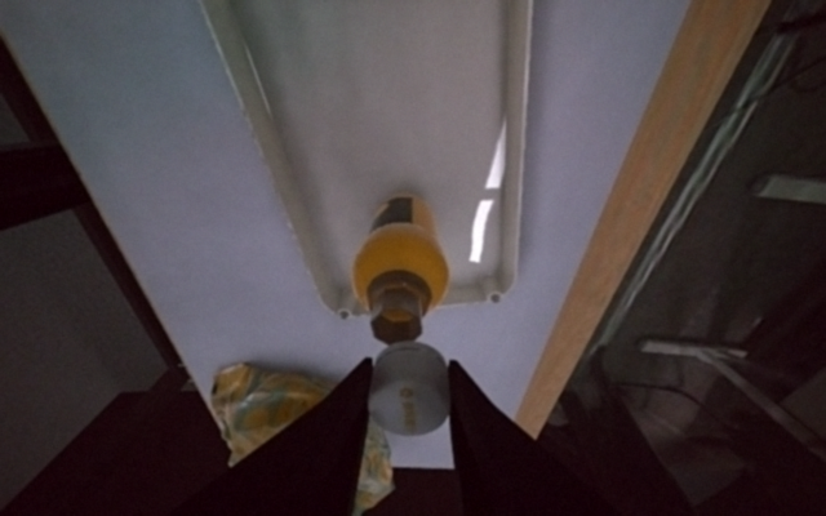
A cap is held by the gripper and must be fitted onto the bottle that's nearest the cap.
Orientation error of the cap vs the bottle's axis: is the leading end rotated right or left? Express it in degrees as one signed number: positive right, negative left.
1.2
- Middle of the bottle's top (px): (396, 328)
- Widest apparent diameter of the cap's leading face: 74 px
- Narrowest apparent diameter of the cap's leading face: 54 px
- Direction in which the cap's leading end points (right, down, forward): [0.02, -0.42, 0.91]
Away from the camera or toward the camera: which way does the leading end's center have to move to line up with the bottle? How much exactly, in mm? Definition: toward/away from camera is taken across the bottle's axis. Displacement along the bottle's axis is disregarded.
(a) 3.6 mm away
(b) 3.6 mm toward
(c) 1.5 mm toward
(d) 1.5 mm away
b
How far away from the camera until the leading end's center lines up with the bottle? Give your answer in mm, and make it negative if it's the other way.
-3.6
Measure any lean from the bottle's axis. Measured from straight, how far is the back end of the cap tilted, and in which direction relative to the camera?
5.5°, toward the camera
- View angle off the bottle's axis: 44.9 deg
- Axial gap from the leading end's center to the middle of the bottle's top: 19.7 mm
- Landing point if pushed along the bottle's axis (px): (411, 334)
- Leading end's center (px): (410, 369)
